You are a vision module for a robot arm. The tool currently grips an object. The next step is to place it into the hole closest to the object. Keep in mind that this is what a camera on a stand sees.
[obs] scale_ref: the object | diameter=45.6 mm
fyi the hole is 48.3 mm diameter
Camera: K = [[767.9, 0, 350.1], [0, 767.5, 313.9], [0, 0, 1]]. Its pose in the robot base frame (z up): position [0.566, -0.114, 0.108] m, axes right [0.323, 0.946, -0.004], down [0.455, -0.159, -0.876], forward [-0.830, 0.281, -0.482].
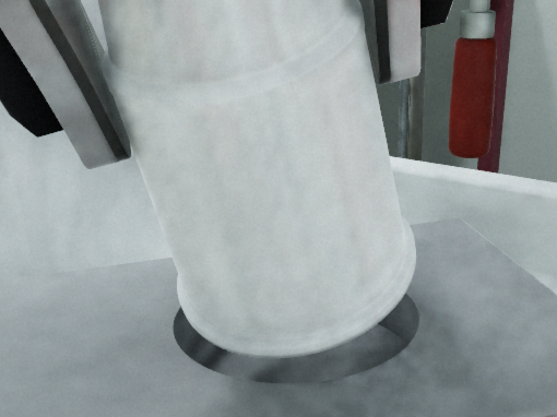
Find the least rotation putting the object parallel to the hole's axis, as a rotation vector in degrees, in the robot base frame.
[-14, -14, 0]

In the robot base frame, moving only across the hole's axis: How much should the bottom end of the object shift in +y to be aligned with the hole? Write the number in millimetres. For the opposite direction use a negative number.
-0.2

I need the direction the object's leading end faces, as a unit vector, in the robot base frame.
[-0.23, 0.24, -0.94]

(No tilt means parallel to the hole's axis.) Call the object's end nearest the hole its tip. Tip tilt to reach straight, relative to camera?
17° toward the camera.

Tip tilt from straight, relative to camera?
17° away from the camera.

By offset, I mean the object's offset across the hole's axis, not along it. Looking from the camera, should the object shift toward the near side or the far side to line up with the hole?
Far side

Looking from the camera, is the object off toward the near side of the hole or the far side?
Near side

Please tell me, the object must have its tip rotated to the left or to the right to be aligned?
To the left.

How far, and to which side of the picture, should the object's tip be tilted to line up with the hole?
10° to the left

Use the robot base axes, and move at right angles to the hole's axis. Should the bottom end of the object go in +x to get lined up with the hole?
No
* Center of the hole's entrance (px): [297, 315]
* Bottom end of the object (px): [297, 267]
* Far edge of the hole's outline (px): [295, 263]
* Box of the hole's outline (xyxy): [173, 264, 418, 383]
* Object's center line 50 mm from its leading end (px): [227, 17]
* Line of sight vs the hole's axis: 61 deg
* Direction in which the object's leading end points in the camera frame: [0.15, 0.68, 0.72]
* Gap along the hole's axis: 10.7 mm
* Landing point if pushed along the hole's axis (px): [299, 317]
